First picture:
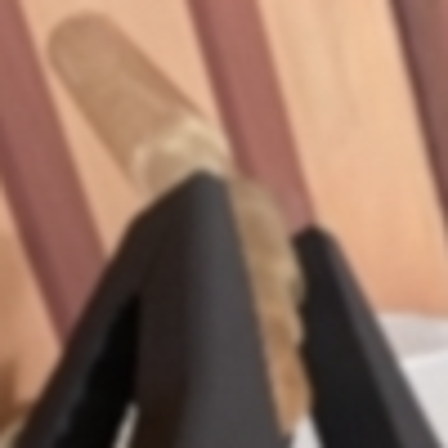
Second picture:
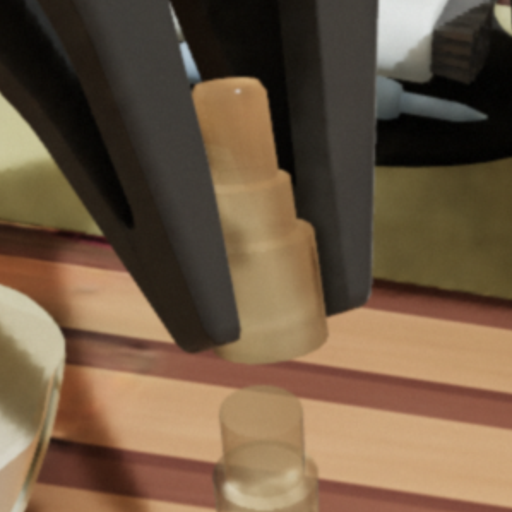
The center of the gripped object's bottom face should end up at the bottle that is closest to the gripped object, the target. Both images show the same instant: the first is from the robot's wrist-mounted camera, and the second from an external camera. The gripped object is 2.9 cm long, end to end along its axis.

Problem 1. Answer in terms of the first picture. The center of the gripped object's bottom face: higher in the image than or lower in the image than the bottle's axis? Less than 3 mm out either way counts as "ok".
ok
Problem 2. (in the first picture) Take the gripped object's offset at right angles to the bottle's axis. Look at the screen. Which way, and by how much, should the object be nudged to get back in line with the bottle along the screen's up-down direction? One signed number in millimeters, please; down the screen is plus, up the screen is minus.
+1.0 mm
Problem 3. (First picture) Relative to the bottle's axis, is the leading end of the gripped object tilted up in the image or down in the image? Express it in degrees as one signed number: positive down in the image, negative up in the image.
-13
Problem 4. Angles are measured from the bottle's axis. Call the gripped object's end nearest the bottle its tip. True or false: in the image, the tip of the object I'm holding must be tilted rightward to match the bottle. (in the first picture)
False
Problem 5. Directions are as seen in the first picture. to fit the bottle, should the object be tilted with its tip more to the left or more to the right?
left
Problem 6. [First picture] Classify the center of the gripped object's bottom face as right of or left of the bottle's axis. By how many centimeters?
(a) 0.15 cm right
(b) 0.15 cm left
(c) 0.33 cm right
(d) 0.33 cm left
b
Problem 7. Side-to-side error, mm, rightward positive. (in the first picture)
-1.5 mm
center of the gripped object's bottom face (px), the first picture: (221, 225)
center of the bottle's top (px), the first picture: (207, 197)
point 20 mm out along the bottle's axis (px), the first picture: (263, 267)
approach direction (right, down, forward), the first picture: [-0.40, -0.21, 0.89]
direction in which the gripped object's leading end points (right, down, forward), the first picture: [-0.24, -0.43, 0.87]
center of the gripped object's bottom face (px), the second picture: (270, 341)
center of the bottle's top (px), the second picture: (261, 410)
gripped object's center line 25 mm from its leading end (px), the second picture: (234, 123)
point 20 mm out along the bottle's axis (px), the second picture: (252, 273)
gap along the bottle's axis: 1.01 cm
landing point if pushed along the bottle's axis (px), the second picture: (274, 406)
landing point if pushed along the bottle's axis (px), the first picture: (195, 192)
